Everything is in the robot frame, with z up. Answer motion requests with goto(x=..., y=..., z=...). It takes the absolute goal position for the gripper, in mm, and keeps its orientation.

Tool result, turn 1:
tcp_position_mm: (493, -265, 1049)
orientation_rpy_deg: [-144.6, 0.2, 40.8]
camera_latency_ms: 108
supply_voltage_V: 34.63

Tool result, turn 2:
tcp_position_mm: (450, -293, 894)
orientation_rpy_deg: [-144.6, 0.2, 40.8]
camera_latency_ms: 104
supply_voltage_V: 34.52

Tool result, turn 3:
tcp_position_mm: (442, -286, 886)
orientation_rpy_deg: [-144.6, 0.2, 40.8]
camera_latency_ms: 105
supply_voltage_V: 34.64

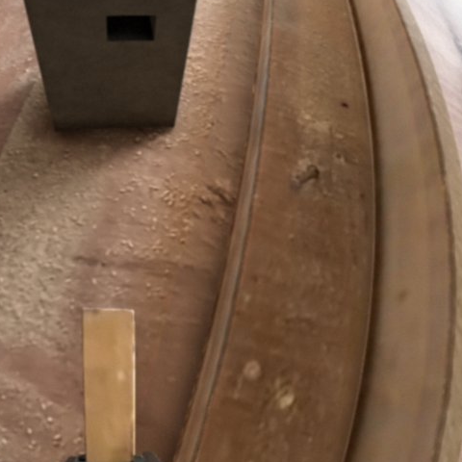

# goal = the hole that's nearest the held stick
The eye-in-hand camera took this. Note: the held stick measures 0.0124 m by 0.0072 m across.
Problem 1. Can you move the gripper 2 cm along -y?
goto(x=442, y=-306, z=886)
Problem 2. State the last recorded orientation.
[-144.6, 0.2, 40.8]
